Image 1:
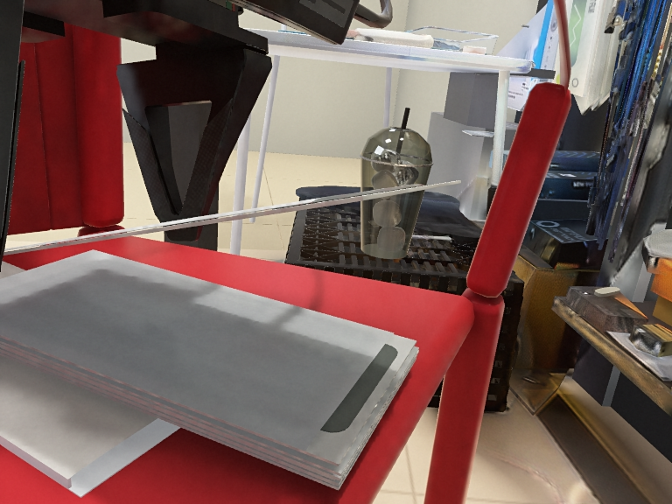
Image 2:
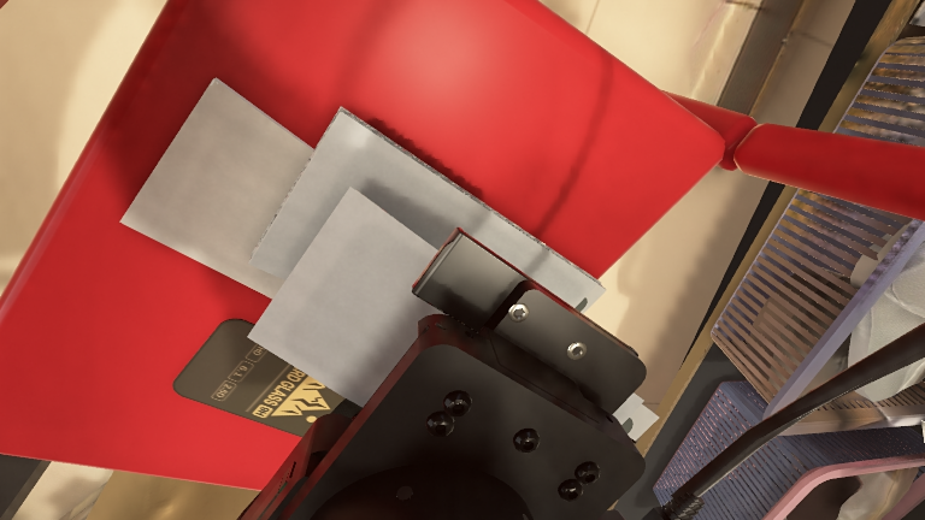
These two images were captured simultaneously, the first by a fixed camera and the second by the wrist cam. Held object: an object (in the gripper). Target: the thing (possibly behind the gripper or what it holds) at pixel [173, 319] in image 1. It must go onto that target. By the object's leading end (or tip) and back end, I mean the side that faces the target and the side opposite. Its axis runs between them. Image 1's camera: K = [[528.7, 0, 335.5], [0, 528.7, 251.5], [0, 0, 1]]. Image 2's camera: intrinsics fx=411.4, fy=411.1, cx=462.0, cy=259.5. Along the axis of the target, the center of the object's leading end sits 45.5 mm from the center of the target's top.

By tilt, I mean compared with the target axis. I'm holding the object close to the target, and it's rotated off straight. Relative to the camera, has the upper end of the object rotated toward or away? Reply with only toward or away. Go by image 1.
away
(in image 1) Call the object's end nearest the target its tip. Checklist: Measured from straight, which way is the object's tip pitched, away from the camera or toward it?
The tip is pitched 17° toward the camera.
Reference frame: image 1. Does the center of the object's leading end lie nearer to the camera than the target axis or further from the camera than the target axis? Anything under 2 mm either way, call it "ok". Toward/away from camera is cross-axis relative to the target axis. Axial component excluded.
Nearer
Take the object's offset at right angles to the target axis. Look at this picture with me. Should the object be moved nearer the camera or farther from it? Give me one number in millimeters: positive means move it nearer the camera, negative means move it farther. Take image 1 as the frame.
-25.7 mm
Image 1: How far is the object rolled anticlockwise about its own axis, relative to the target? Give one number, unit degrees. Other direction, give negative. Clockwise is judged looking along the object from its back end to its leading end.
-2
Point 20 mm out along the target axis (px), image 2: [456, 300]
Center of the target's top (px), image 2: [448, 278]
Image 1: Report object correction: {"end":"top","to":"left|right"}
{"end":"top","to":"right"}
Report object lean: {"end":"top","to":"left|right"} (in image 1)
{"end":"top","to":"left"}
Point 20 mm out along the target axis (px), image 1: [173, 272]
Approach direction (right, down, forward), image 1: [-0.10, 0.94, 0.32]
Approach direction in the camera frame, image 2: [-0.21, -0.51, 0.84]
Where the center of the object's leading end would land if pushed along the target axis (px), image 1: [165, 352]
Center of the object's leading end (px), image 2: [462, 377]
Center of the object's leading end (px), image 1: [164, 229]
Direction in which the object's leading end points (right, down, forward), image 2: [-0.02, -0.26, 0.97]
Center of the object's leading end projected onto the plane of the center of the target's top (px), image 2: [446, 317]
